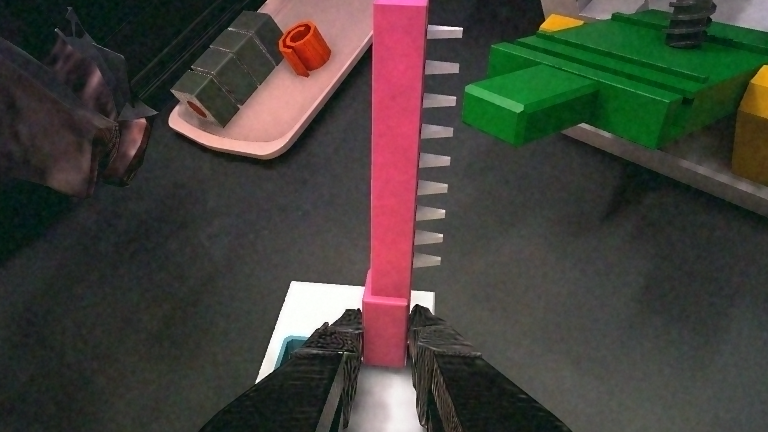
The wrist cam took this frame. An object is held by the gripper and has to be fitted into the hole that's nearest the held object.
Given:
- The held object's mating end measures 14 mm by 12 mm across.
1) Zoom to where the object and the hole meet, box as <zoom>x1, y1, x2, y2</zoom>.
<zoom>110, 52, 490, 432</zoom>
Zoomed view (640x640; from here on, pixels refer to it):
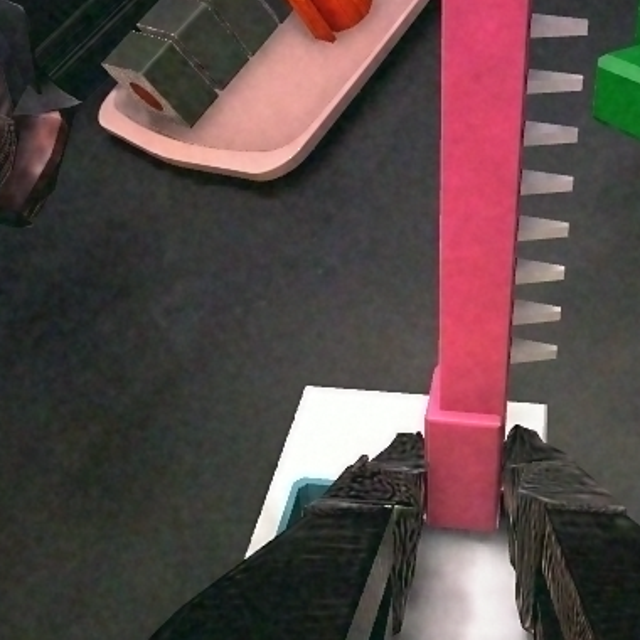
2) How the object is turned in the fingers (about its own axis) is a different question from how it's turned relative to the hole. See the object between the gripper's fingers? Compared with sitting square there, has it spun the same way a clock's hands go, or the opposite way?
It has spun the same way as a clock's hands, by 5°.
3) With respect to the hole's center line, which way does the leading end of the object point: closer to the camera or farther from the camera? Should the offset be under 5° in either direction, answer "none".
none
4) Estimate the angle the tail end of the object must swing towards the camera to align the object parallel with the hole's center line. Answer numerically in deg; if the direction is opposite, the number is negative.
1
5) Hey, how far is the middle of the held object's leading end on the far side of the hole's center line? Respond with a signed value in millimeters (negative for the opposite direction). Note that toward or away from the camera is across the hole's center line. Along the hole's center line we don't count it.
2.3
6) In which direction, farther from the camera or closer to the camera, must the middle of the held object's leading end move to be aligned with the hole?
Closer
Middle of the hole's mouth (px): [334, 526]
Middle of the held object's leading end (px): [464, 501]
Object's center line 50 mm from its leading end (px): [472, 246]
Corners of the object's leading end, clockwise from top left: [434, 468], [503, 474], [497, 536], [423, 529]
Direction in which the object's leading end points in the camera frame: [-0.02, 0.84, 0.54]
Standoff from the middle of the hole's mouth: 2.2 mm
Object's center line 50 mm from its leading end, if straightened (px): [473, 250]
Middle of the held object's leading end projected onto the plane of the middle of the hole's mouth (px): [464, 509]
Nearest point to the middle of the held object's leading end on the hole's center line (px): [333, 517]
